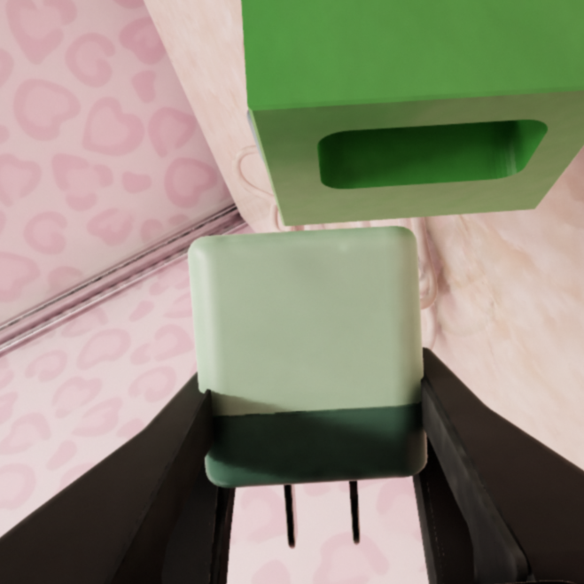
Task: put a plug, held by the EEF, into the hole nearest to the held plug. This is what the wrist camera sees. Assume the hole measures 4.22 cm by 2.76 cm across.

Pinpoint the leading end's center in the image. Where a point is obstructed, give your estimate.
[305, 233]
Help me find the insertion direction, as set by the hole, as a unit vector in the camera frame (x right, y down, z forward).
[-0.08, -0.99, 0.14]
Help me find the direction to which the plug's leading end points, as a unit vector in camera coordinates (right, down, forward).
[-0.05, -0.99, -0.12]
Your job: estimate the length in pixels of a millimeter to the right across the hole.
5.2
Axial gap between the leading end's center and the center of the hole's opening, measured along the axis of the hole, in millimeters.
13.2 mm
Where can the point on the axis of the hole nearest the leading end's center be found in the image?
[434, 223]
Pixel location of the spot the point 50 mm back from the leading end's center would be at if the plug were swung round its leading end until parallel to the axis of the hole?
[324, 500]
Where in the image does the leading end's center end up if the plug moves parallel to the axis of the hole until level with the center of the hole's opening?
[300, 167]
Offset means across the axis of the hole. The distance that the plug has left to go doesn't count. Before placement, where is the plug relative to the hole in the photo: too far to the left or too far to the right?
It's too far to the left.
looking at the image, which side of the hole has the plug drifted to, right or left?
left
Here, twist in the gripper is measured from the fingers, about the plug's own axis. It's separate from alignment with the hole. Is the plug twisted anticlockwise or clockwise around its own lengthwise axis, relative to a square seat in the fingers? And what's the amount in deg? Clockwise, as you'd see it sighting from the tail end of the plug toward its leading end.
Anticlockwise, 2°
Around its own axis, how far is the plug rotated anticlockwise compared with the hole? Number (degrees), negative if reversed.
+2
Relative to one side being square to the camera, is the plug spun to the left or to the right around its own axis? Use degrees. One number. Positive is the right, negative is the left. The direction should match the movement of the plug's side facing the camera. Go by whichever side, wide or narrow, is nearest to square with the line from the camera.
-4
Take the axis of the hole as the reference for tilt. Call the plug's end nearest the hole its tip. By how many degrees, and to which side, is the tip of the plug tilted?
2° to the right
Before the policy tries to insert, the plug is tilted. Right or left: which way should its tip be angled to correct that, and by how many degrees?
Left, 2 degrees
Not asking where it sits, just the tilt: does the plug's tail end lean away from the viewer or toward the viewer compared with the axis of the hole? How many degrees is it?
Away, 15°
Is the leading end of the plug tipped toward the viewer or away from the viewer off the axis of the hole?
Toward
